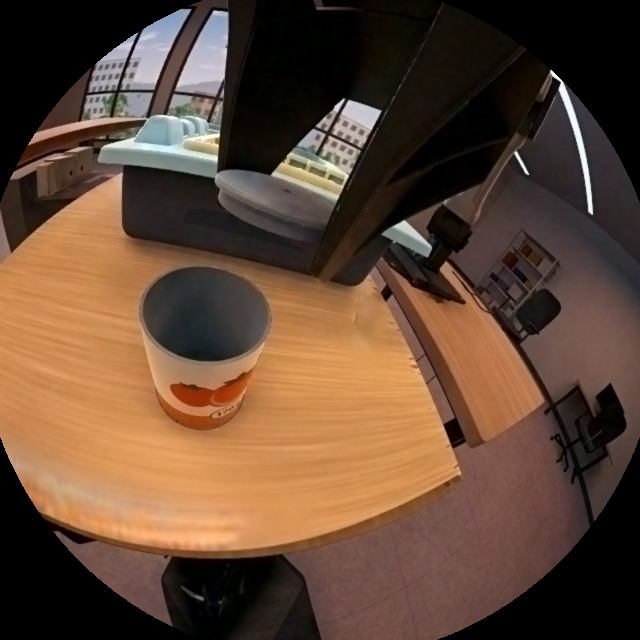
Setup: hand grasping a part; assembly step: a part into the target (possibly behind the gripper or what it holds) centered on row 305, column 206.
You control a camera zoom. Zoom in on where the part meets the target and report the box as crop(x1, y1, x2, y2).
crop(120, 130, 430, 440)
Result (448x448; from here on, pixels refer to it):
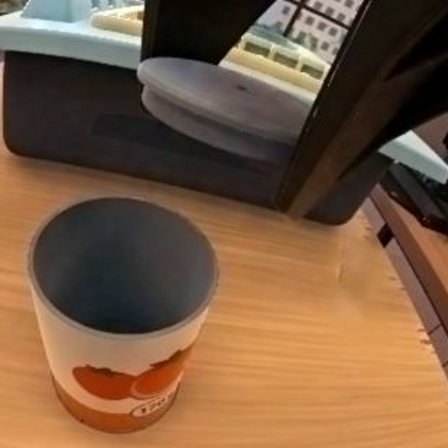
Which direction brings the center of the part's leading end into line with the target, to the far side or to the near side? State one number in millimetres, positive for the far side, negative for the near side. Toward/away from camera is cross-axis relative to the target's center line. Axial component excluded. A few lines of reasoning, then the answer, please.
Lower end at (230, 117), target at (125, 253)
Gap along the axis ≈ 29.2 mm
Pushed straight in, it lands at (194, 216)
Its miss has a component of 52.4 px to the far side
Scale that way ≈ 2.63 px/mm
Offset = 52.4 / 2.63 = 19.9 mm
So: -19.9
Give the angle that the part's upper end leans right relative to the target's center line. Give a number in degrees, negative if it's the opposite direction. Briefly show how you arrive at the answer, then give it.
Lower end at (230, 117)
10 mm back along its center line: (247, 78)
If it were straight, that would be at (247, 78)
The difference has a component of 0.3 px right
At about 4.58 px/mm, that's 0.3 / 4.58 = 0.1 mm
Its upper end leans asin(0.1 / 10) = 1° that way, so its lower end points left
So: 1
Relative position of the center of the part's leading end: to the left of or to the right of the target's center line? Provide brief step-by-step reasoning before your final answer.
Lower end at (230, 117), target at (125, 253)
Gap along the axis ≈ 29.2 mm
Pushed straight in, it lands at (194, 216)
Its miss has a component of 58.4 px right
Scale that way ≈ 4.01 px/mm
Offset = 58.4 / 4.01 = 14.6 mm
So: right
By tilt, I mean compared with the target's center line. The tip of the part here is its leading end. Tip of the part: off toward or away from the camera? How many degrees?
Toward, 2°
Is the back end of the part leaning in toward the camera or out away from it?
away
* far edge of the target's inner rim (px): (144, 200)
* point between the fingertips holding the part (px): (212, 160)
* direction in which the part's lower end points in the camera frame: [-0.42, 0.69, 0.59]
